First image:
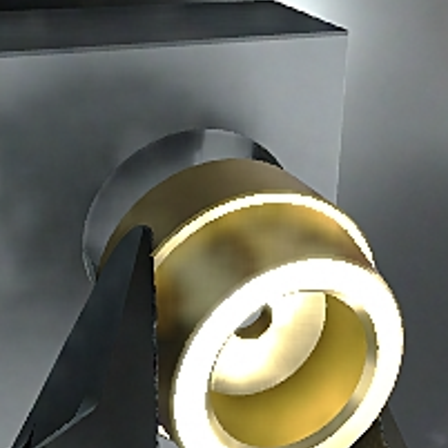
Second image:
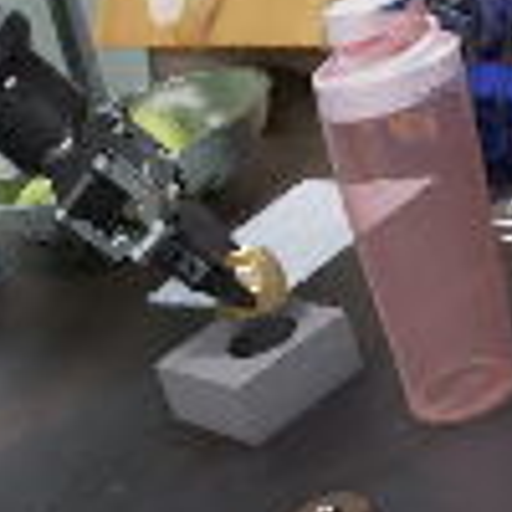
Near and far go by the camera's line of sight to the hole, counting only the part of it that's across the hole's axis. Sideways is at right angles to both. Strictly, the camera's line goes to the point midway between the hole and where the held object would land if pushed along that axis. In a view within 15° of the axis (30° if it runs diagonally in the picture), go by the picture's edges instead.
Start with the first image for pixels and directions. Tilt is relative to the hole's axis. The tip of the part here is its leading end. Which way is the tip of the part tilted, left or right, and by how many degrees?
Left, 4 degrees
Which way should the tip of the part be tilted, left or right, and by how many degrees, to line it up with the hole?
Right, 4 degrees
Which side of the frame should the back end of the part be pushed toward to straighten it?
Left
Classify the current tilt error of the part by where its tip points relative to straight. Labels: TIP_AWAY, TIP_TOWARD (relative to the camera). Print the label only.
TIP_AWAY
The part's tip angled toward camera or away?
away
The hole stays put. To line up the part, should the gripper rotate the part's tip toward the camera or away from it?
Rotate the tip 3° toward the camera.
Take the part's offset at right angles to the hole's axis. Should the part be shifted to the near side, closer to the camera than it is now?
No
